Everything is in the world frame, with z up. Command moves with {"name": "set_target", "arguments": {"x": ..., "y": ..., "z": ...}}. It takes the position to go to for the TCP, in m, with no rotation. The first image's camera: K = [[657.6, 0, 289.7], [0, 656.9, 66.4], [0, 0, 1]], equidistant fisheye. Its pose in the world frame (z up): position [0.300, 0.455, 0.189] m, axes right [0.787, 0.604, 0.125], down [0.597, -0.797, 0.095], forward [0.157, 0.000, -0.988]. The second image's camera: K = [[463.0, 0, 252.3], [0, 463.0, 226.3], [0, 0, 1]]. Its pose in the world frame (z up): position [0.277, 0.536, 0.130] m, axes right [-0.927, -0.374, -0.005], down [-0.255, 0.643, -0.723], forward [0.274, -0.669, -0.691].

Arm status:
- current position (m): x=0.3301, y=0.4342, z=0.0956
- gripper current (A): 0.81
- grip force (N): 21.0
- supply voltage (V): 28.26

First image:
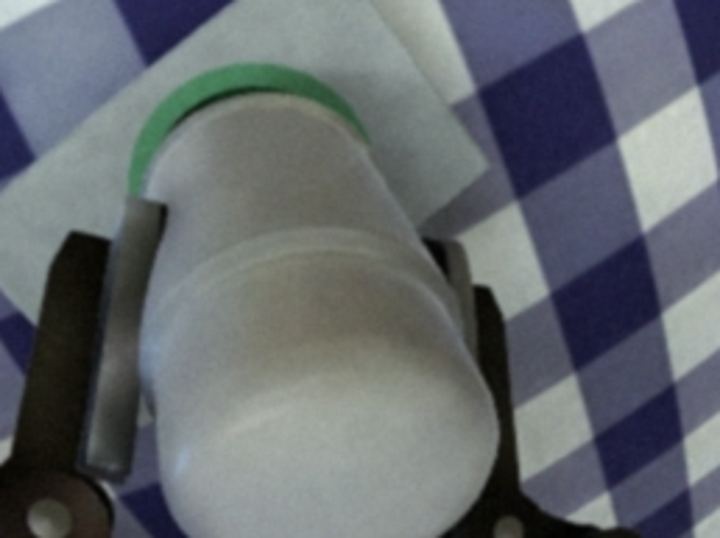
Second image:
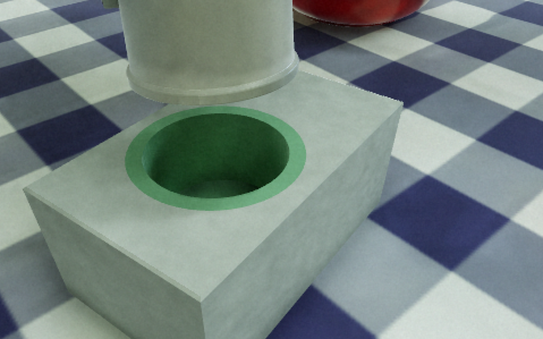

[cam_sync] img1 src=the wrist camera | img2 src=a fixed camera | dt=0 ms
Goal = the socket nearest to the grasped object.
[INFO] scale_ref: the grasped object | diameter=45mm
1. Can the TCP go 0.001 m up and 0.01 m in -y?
{"name": "set_target", "arguments": {"x": 0.3301, "y": 0.4242, "z": 0.0966}}
